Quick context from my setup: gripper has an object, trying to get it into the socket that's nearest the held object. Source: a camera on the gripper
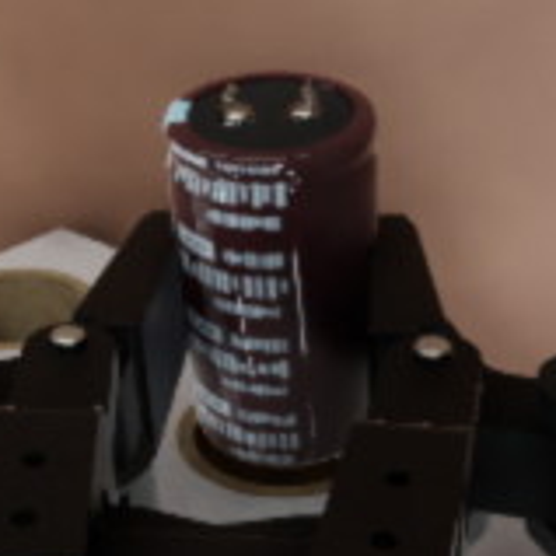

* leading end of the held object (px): (286, 407)
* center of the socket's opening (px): (286, 430)
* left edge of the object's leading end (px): (196, 410)
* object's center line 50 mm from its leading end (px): (272, 171)
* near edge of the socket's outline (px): (290, 486)
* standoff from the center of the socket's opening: 5 mm
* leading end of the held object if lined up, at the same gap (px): (285, 407)
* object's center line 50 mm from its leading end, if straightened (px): (275, 153)
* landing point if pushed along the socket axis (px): (288, 430)
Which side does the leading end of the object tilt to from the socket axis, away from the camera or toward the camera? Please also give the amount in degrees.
away, 8 degrees
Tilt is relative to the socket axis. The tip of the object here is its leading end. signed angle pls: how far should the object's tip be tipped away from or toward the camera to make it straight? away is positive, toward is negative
-8°
